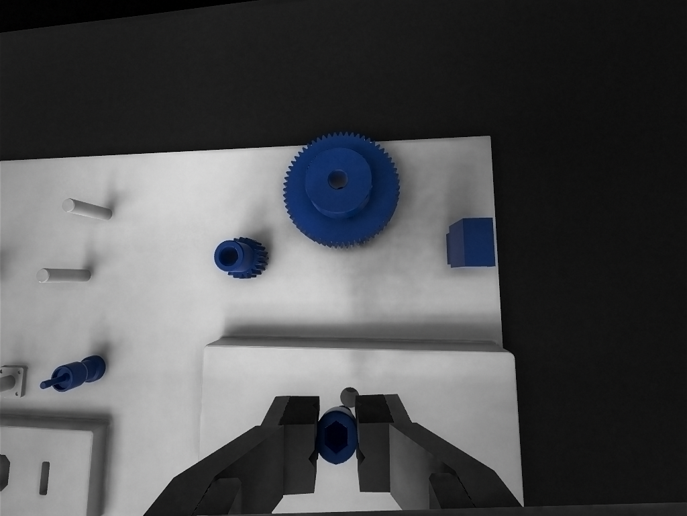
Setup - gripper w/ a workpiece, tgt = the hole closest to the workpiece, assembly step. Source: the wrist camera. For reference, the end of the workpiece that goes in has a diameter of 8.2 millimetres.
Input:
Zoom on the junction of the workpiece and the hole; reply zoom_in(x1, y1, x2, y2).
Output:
zoom_in(290, 350, 440, 500)
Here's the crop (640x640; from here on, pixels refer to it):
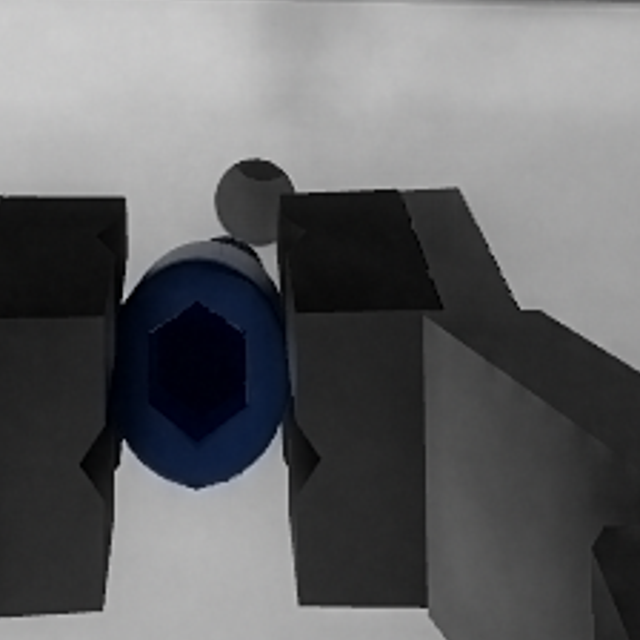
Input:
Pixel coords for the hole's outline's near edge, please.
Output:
x=261, y=160
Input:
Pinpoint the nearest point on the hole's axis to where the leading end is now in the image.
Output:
x=246, y=292
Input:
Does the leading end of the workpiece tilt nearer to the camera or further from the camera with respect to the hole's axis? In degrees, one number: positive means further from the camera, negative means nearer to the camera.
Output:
21
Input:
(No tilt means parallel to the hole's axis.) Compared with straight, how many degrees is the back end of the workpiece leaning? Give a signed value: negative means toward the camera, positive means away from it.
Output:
-21°
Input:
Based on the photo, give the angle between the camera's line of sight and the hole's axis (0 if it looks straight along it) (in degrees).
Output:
27
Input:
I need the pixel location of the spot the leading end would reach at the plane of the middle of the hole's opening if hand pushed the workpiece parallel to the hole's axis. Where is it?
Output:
x=237, y=198
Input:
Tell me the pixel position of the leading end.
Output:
x=225, y=286
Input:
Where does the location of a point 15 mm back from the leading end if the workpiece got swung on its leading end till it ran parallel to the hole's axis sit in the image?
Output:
x=208, y=403
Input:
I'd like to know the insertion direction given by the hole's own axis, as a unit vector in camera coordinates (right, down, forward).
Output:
[0.08, 0.08, 0.99]
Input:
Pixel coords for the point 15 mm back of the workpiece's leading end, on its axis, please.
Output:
x=212, y=324
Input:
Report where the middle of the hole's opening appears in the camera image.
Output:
x=256, y=202
